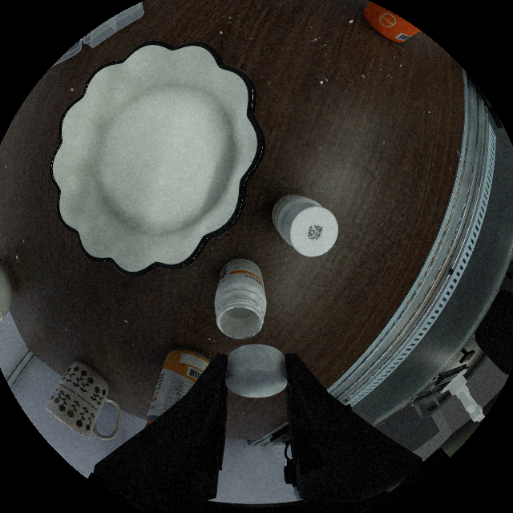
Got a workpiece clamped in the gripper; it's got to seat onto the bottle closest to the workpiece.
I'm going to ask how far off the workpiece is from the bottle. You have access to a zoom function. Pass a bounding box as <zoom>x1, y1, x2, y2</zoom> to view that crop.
<zoom>190, 280, 330, 420</zoom>
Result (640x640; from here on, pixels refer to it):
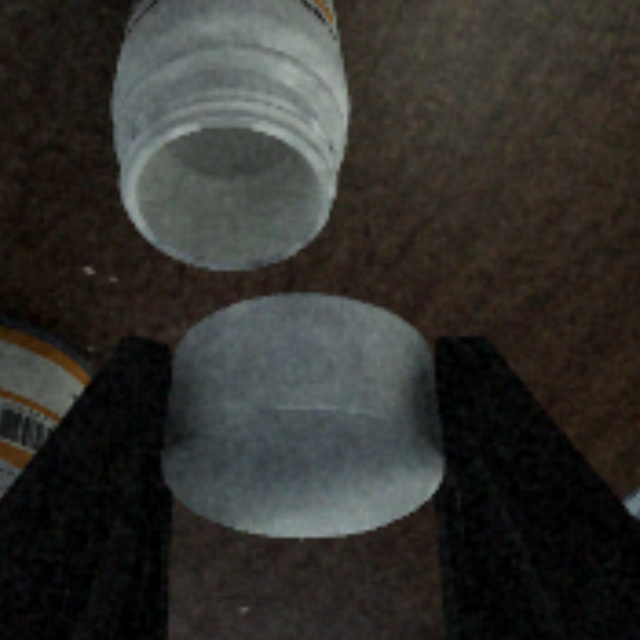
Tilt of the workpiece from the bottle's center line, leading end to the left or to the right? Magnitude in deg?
right, 3.2°
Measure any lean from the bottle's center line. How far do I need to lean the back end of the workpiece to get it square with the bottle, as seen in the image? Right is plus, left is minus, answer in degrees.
3.2°
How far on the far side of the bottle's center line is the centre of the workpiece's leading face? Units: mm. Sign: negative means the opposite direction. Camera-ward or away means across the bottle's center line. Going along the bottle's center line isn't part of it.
12.8
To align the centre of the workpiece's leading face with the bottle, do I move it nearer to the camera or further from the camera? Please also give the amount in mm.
nearer, 12.8 mm
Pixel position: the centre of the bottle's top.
(228, 201)
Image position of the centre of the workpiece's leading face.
(303, 374)
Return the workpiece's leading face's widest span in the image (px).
259 px
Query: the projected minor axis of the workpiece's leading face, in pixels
147 px
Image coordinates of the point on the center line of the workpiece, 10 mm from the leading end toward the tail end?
(303, 445)
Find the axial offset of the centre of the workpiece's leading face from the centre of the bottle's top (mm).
16.8 mm
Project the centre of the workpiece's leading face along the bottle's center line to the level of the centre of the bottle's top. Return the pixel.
(295, 271)
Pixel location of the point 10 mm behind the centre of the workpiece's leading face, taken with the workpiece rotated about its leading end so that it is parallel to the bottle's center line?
(308, 445)
